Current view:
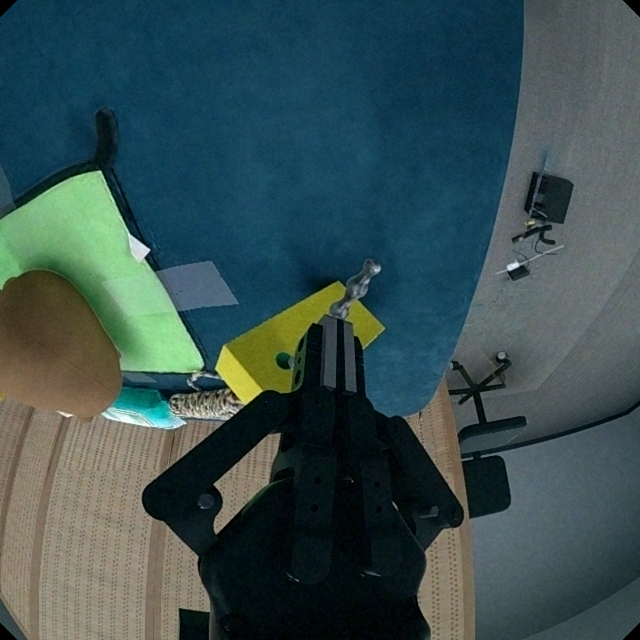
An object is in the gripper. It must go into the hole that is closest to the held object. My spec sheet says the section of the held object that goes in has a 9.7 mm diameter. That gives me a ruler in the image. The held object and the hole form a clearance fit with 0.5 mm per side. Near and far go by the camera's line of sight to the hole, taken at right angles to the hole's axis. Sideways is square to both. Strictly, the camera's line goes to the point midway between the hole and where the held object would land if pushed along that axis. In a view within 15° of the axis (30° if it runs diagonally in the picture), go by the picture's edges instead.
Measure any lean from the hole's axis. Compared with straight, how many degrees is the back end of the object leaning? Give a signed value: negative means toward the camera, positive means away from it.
+2°
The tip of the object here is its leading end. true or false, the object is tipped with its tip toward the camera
true
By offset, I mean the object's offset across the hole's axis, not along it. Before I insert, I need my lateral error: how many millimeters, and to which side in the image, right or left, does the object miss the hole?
6.3 mm, right
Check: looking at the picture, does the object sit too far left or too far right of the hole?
Too far right
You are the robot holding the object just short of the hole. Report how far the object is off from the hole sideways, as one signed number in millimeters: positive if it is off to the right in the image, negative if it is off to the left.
+6.3 mm
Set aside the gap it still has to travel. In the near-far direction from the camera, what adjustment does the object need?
Move it farther from the camera.
